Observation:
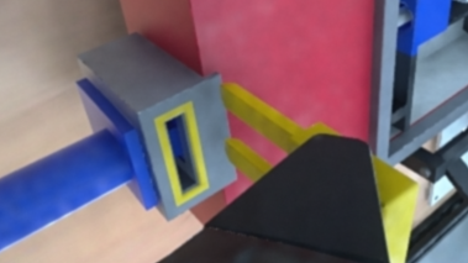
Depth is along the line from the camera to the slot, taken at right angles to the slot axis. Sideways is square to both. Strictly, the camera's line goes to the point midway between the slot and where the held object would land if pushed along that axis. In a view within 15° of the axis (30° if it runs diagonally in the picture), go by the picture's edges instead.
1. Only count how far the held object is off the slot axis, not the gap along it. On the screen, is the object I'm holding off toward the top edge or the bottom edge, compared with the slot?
top
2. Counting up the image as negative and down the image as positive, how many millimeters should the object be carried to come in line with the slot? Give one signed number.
+16 mm
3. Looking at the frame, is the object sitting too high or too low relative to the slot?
Too high
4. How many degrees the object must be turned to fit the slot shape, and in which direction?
4° counterclockwise
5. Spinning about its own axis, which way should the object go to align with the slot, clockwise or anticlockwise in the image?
It should go anticlockwise.
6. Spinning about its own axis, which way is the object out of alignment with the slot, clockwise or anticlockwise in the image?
It's out clockwise.
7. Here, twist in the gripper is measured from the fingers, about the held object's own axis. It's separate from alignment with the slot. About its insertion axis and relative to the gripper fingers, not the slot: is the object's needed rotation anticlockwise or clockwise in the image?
anticlockwise
